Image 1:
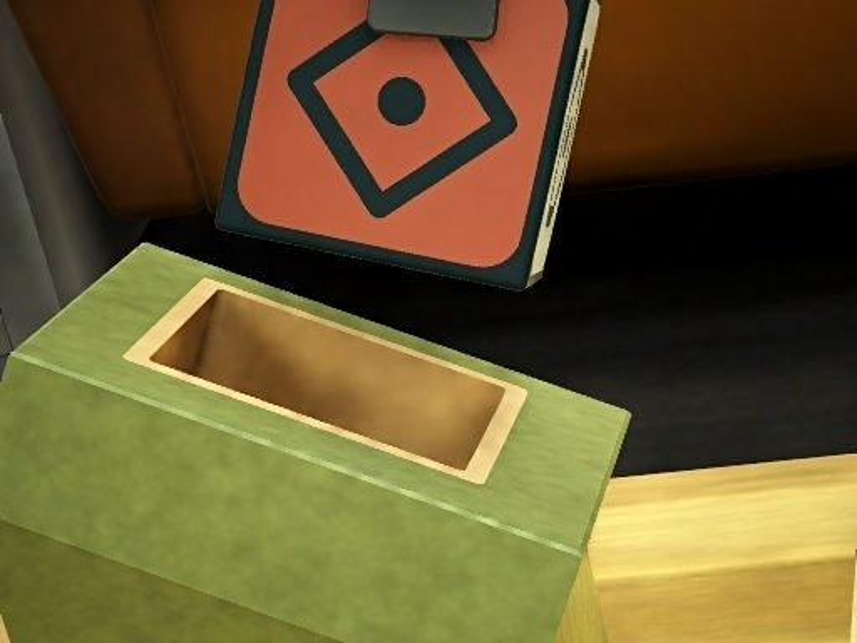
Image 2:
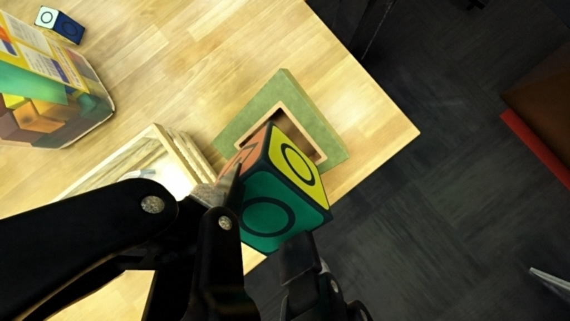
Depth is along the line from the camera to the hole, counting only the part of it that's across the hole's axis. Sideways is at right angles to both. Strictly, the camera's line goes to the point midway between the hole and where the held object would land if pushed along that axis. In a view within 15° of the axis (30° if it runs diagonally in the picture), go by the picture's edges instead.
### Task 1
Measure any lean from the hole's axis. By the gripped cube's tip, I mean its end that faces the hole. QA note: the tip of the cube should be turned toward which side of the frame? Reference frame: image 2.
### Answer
Right
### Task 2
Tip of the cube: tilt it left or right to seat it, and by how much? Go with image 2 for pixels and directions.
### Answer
Right by 13°
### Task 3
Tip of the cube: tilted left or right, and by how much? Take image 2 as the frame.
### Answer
Left by 13°
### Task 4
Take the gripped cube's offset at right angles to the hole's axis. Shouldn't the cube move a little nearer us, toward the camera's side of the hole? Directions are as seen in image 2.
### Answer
Yes
